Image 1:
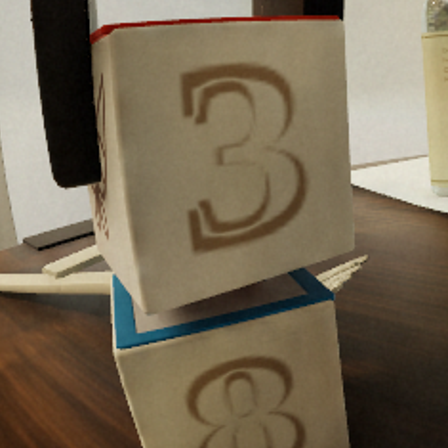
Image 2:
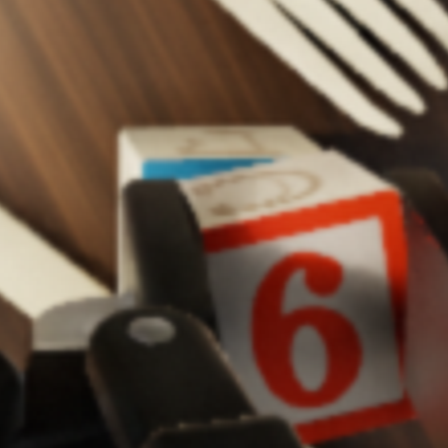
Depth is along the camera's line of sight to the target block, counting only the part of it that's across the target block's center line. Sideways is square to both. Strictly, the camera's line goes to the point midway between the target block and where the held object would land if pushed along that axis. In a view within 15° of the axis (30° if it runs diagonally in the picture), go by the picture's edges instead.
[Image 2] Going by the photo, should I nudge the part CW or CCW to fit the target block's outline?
Nudge it 11° CW.
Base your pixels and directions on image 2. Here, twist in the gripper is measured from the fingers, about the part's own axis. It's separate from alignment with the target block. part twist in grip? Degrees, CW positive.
-10°
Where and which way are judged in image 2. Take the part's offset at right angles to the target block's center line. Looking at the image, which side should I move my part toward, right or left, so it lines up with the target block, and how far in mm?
Left, 1.5 mm
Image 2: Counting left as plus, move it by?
1.5 mm
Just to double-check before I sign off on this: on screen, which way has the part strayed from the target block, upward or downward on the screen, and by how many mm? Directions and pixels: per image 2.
Downward, 1.0 mm
